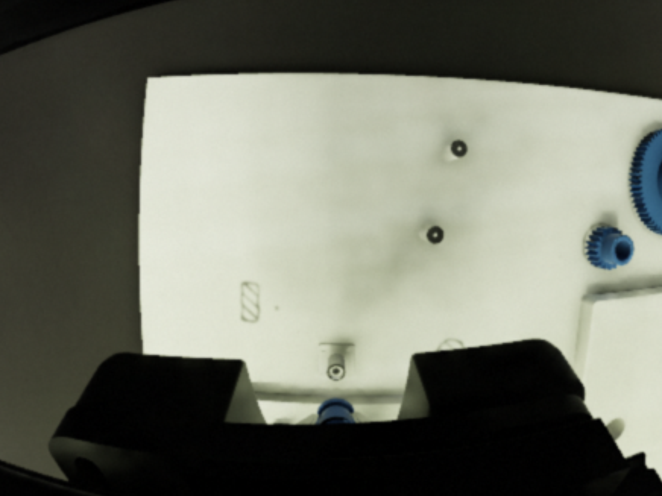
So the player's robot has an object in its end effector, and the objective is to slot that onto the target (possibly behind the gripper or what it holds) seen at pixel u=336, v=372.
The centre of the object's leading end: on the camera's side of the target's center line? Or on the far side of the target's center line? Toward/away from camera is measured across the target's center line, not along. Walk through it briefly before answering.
Leading end at [335, 413], target at [336, 372]
Gap along the axis ≈ 31.4 mm
Pushed straight on, it lands at [335, 382]
Its miss has a component of 9.5 px away from the camera
Scale that way ≈ 1.95 px/mm
Offset = 9.5 / 1.95 = 4.9 mm
Answer: Far side
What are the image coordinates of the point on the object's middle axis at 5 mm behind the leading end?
[336, 419]
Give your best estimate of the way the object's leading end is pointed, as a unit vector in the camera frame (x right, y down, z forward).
[0.01, 0.04, 1.00]
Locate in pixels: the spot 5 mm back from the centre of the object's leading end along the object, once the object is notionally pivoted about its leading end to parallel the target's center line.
[335, 419]
